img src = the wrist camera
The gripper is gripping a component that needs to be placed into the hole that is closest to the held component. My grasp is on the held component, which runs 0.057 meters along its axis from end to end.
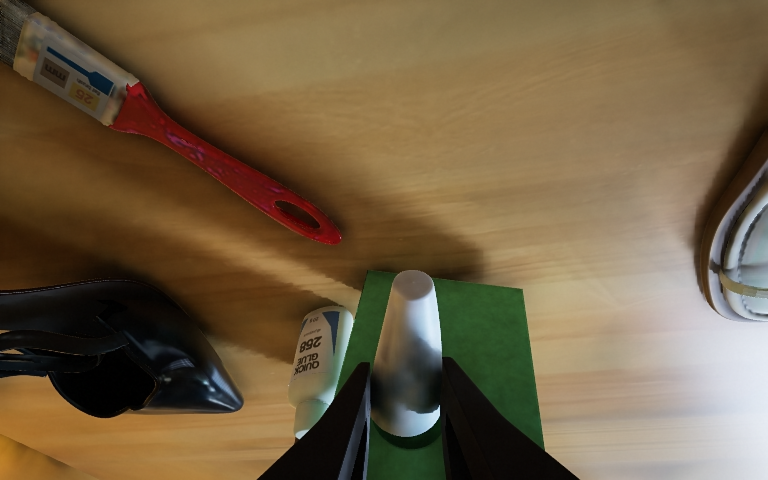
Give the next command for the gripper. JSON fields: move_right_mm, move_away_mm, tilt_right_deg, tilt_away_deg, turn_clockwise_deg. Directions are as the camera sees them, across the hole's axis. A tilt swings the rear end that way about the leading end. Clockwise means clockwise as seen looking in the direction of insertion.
{"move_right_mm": 2.0, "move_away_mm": 10.3, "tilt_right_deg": 0, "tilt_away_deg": 0, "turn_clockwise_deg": 0}
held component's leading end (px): (403, 401)
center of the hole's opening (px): (408, 410)
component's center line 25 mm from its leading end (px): (407, 359)
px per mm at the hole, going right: 2.6
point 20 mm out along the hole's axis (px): (411, 385)
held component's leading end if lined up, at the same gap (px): (413, 371)
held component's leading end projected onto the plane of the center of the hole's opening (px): (400, 437)
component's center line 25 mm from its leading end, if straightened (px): (407, 359)
